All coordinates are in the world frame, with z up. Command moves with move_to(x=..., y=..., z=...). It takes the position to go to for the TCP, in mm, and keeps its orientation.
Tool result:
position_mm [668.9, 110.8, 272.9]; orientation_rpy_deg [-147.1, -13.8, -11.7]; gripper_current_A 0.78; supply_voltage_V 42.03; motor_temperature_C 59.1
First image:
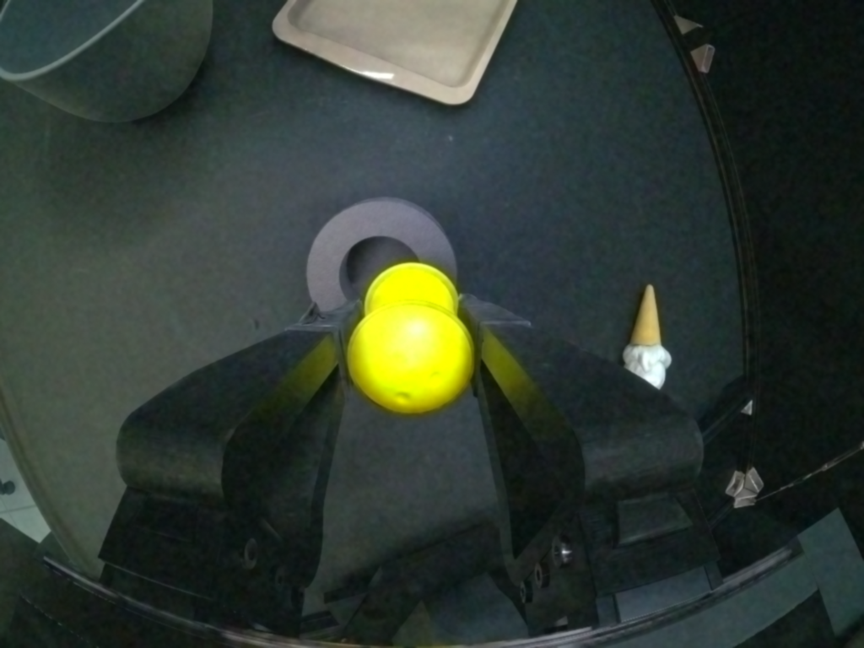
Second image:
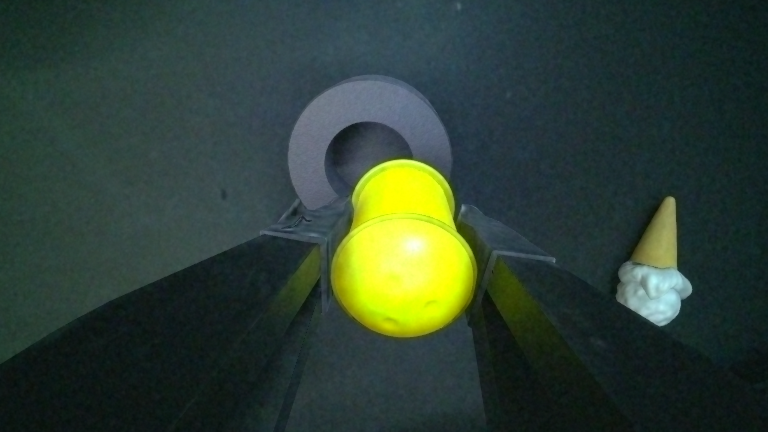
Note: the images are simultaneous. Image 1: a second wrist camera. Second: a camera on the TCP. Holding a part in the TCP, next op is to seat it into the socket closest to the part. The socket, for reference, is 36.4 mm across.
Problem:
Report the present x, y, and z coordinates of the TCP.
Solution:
[668.9, 110.8, 272.9]

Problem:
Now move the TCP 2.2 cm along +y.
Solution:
move_to(x=668.9, y=132.8, z=272.9)

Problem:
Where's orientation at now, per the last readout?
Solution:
[-147.1, -13.8, -11.7]
